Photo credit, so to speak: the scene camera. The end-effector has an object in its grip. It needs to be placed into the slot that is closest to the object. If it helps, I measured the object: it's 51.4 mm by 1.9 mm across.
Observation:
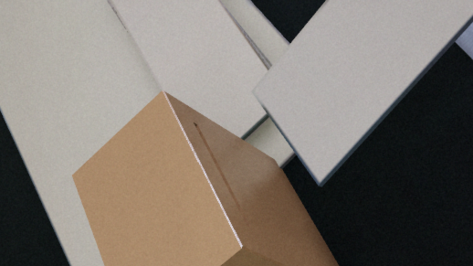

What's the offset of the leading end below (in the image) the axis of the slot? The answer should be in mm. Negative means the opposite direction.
+5.1
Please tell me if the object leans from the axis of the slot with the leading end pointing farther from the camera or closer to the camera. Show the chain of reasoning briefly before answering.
If it were straight, the object would be seen about 78° from end-on
It's seen about 74° from end-on
Its rear end leans 78 - 74 = 4° closer to the camera, so its leading end points farther from the camera
=> Farther
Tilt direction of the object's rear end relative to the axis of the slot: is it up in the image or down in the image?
Up
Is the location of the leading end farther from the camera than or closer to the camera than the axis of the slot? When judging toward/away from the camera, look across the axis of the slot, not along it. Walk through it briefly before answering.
Leading end at (283, 137), slot at (221, 172)
Gap along the axis ≈ 24.7 mm
Pushed straight in, it lands at (233, 180)
Its miss has a component of 4.1 px farther from the camera
Scale that way ≈ 0.81 px/mm
Offset = 4.1 / 0.81 = 5.1 mm
=> Farther
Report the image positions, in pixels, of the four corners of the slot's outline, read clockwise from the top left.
(193, 122), (197, 124), (251, 228), (247, 226)
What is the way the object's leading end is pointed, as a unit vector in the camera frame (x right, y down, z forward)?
[-0.59, 0.72, 0.38]
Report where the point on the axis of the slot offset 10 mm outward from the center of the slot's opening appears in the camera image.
(241, 155)
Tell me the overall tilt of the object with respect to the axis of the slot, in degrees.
9
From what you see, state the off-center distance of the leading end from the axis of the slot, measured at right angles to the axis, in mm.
7.2
